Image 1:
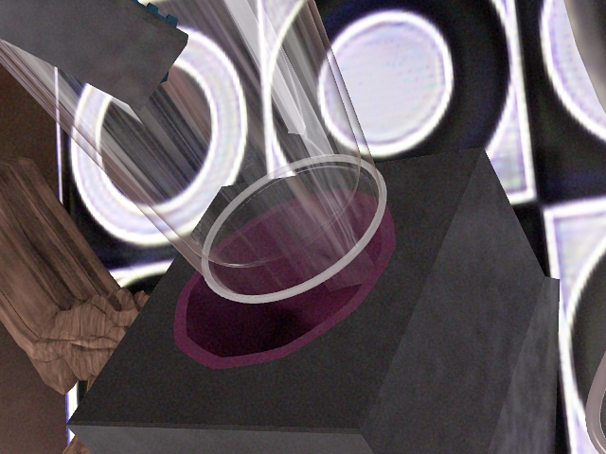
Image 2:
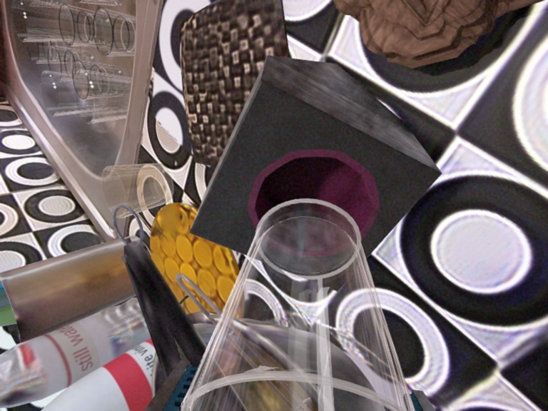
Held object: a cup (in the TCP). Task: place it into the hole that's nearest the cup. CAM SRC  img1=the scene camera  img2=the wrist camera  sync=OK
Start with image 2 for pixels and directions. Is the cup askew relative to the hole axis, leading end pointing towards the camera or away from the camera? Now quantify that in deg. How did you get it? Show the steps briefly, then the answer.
Leading end at (307, 241)
50 mm back along its center line: (302, 327)
If it were straight, that would be at (312, 325)
The difference has a component of 1.8 px away from the camera
At about 1.7 px/mm, that's 1.8 / 1.7 = 1.1 mm
Its back end leans asin(1.1 / 50) = 1° that way, so its leading end points towards the camera
Answer: Towards, 1 degree

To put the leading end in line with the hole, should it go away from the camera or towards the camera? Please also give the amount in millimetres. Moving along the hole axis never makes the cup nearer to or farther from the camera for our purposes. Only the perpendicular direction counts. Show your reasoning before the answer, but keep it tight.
Image 2: leading end at (307, 241), hole at (313, 208)
Image 1: leading end at (293, 227), hole at (281, 272)
Let g be the gap along the axis, d the offset away from image 2's camera, and s the offset to the right in image 2
s ≈ -4.1 mm
In image 2 it looks 15.7 mm out along the axis: 0.56 g + 0.83 d + 0.02 s = 15.7
In image 1 it looks 7.8 mm out along the axis: 0.84 g - 0.12 d + 0.52 s = 7.8
Solving: g = 13.3 mm, d = 10.1 mm
Answer: Towards, 10.1 mm

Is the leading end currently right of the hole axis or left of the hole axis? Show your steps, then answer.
Leading end at (307, 241), hole at (313, 208)
Gap along the axis ≈ 13.2 mm
Pushed straight in, it lands at (306, 224)
Its miss has a component of 8.0 px left
Scale that way ≈ 1.94 px/mm
Offset = 8.0 / 1.94 = 4.1 mm
Answer: Left

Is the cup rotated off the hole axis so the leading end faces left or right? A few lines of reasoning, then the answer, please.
Leading end at (307, 241)
50 mm back along its center line: (302, 327)
If it were straight, that would be at (312, 325)
The difference has a component of 9.7 px left
At about 2.65 px/mm, that's 9.7 / 2.65 = 3.7 mm
Its back end leans asin(3.7 / 50) = 4° that way, so its leading end points right
Answer: Right
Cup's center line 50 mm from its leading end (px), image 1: (197, 73)
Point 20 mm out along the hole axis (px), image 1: (244, 217)
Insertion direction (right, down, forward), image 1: [0.45, 0.73, 0.51]
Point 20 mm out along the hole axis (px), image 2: (315, 232)
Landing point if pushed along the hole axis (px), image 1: (316, 264)
